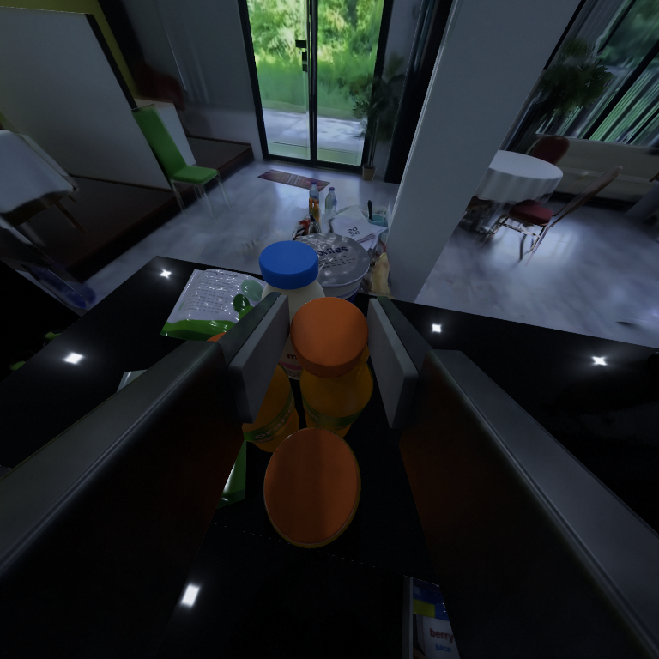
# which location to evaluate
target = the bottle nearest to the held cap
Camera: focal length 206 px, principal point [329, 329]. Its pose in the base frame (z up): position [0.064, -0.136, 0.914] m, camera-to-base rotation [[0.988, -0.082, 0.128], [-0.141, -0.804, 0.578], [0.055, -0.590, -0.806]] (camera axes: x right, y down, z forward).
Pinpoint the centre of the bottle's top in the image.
[343, 347]
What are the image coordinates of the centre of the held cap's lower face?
[328, 344]
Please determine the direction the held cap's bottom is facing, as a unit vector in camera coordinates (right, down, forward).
[-0.03, 0.44, 0.90]
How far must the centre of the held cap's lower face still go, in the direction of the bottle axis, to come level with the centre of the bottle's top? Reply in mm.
5 mm
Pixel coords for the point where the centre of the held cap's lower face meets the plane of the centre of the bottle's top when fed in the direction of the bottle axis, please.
[327, 350]
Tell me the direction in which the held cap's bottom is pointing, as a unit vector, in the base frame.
[0.05, 0.17, -0.99]
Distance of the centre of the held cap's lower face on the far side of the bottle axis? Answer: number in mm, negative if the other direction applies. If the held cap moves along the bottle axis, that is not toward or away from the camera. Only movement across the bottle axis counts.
-3
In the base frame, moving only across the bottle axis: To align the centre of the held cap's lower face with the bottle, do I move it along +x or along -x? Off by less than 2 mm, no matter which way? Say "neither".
+x
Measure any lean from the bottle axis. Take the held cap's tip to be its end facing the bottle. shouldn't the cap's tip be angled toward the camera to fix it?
yes
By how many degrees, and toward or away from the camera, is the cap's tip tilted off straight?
10 degrees, away from the camera.
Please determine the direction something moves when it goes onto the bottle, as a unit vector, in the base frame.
[0.00, 0.00, -1.00]
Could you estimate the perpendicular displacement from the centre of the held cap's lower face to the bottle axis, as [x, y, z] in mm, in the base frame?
[7.9, 0.7, 0.0]
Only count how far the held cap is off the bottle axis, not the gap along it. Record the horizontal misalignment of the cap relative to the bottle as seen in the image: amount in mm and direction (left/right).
7 mm left
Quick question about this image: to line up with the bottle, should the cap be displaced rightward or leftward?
It should be displaced rightward.
